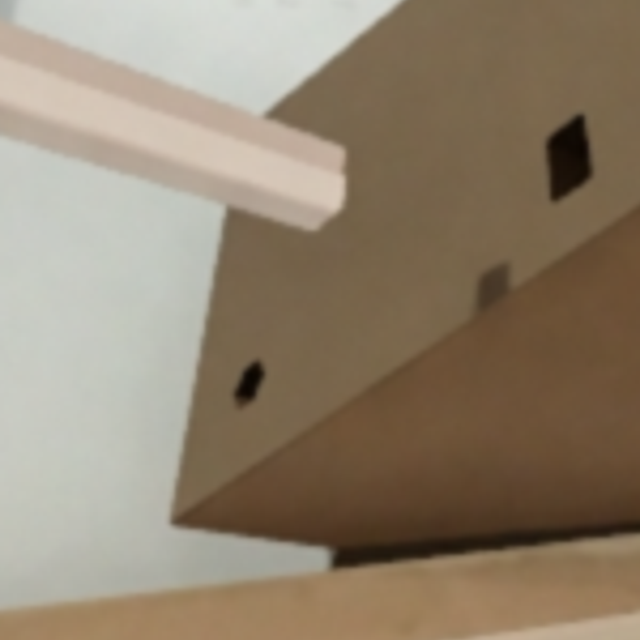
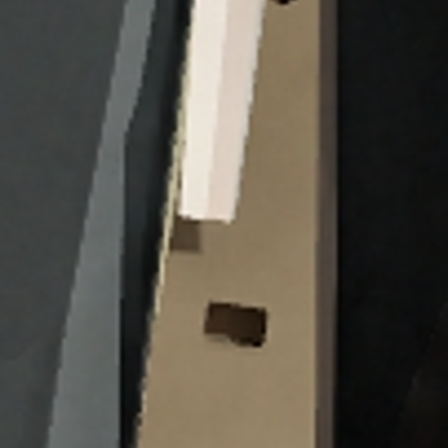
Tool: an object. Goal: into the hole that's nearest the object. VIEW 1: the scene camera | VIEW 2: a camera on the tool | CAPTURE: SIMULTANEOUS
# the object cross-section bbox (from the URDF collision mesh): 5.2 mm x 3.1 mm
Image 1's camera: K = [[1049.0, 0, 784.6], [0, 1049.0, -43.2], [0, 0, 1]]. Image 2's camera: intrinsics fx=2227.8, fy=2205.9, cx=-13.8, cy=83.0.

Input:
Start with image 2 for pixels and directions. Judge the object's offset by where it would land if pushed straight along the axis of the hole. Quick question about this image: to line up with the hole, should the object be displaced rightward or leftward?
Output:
It should be displaced rightward.

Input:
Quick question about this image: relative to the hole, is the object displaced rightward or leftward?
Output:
It's displaced leftward.

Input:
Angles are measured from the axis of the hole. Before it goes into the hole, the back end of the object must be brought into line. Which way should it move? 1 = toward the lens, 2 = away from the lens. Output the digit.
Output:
1

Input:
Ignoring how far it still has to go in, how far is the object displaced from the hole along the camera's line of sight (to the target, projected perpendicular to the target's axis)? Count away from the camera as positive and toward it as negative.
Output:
+7.4 mm
